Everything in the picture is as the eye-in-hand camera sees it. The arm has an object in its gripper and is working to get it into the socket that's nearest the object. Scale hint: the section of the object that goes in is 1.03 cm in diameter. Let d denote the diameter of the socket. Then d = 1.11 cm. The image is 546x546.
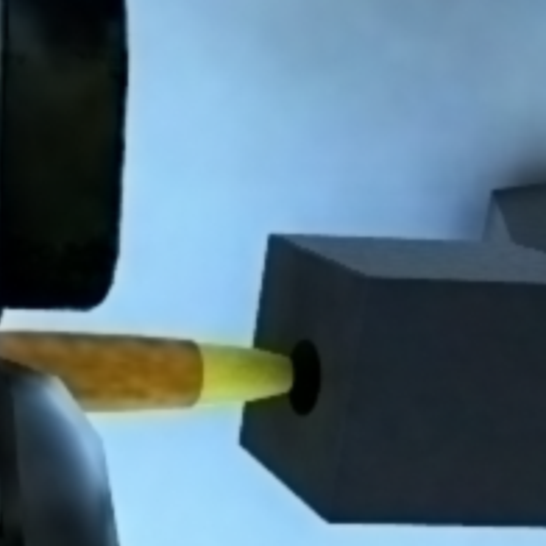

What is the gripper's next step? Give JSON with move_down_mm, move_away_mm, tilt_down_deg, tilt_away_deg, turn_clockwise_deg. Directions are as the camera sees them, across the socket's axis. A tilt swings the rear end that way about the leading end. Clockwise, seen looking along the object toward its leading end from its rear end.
{"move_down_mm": 0.4, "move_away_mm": -3.7, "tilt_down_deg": -1, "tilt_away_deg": 1, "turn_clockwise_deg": 0}

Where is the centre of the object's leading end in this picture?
[288, 374]

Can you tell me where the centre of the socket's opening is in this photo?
[303, 377]

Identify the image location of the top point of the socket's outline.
[305, 338]

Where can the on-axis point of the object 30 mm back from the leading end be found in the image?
[87, 373]

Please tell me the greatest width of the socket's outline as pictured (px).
77 px

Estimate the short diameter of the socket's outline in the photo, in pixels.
34 px

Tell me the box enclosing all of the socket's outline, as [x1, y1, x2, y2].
[287, 338, 320, 416]

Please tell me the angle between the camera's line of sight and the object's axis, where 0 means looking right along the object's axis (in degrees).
65.7 degrees

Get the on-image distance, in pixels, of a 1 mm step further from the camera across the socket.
3.0

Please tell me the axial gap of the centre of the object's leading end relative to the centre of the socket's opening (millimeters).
0.6 mm

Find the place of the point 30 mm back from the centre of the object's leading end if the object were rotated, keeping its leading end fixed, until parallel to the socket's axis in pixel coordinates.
[87, 368]

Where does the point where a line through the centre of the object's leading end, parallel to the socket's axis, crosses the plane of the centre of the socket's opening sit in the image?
[292, 374]
